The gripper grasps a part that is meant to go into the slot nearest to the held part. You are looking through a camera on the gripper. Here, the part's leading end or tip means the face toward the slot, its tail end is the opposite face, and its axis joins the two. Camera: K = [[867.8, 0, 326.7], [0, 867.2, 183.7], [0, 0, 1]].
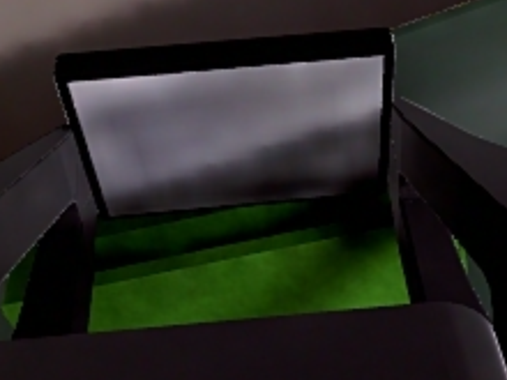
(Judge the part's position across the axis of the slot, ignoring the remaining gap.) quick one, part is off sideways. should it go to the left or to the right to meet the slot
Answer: to the left
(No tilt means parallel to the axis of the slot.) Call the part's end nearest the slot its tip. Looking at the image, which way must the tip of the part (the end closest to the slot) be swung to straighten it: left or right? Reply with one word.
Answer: right
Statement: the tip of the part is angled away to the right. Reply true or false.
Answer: false
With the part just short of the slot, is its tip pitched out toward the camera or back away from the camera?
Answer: Back away from the camera
